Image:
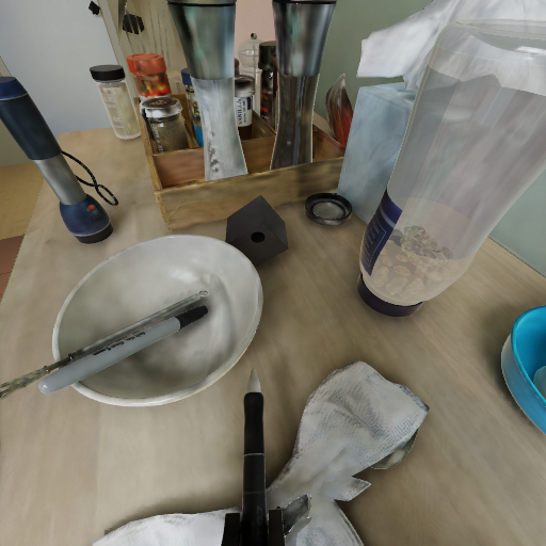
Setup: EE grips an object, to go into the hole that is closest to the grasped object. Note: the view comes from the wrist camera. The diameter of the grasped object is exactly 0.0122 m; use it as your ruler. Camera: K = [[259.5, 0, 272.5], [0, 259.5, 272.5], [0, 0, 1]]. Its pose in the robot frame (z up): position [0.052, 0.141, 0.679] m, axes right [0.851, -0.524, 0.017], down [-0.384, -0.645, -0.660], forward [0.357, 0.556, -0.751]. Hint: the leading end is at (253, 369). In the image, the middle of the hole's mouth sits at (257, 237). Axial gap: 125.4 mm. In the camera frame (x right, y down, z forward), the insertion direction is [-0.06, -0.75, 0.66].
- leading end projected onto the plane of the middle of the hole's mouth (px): (252, 239)

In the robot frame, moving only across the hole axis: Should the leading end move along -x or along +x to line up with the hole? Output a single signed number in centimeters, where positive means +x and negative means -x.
0.51

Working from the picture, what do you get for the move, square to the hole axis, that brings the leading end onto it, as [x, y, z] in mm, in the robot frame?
[5.1, -2.7, 2.5]
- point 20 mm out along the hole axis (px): (258, 252)
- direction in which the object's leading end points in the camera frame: [-0.05, -0.75, 0.66]
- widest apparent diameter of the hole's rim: 14 px
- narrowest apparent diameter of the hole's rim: 11 px

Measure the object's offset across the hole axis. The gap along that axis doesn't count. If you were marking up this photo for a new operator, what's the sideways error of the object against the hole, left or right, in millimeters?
Left, 5.7 mm
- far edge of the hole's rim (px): (258, 242)
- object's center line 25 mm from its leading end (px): (253, 412)
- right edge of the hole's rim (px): (265, 237)

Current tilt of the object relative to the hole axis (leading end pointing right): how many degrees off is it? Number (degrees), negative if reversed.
0
